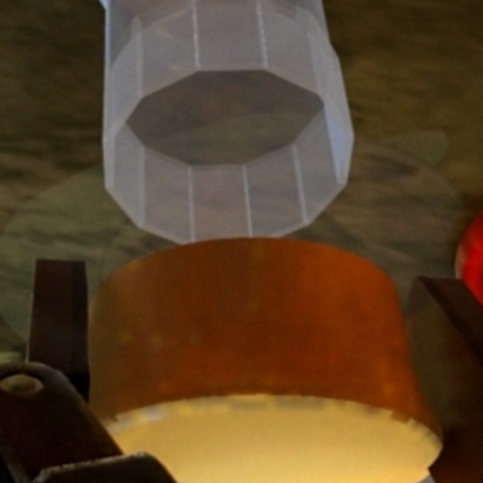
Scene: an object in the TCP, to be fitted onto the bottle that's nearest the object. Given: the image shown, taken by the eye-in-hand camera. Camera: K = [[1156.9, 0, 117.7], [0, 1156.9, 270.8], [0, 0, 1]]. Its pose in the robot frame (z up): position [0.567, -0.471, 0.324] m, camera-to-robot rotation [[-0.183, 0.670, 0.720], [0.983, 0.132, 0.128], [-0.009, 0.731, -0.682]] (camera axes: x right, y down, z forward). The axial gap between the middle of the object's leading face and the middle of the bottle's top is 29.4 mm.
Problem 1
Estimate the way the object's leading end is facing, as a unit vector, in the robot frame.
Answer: [-0.26, -0.05, -0.97]
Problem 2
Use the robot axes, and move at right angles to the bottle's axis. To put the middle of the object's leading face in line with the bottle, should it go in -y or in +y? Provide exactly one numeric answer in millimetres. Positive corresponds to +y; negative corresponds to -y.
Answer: -1.4
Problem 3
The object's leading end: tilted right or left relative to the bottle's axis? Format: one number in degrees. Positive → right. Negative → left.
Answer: 2.1
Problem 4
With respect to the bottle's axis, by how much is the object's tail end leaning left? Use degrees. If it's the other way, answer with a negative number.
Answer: 2.1
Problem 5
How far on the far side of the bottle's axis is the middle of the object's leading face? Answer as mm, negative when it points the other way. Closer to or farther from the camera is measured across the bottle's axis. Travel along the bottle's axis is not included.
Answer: 3.5
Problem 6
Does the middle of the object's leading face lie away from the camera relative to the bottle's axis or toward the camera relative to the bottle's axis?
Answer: Away
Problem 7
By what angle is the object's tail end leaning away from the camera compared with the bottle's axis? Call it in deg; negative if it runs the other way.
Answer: 15.0
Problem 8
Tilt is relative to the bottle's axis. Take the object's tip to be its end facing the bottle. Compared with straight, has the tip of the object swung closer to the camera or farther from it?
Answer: closer
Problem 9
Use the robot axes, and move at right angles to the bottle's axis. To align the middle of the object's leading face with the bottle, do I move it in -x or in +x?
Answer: -x
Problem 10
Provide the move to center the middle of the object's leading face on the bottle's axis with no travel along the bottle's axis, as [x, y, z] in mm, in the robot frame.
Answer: [-3.2, -1.4, 0.0]
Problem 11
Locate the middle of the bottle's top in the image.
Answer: x=227, y=161
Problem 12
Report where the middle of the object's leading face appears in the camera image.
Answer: x=242, y=311
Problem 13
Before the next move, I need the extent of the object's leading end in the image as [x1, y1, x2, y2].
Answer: [90, 235, 398, 371]
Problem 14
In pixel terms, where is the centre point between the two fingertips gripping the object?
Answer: x=239, y=321
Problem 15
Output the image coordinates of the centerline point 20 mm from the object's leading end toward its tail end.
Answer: x=248, y=441
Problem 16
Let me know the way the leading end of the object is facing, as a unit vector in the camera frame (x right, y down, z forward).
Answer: [0.01, -0.88, 0.47]
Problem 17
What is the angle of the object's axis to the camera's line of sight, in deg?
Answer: 64.2 degrees
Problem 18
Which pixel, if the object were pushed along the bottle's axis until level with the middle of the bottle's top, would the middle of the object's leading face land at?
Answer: x=231, y=176
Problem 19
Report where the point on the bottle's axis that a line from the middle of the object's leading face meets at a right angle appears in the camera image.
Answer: x=238, y=296
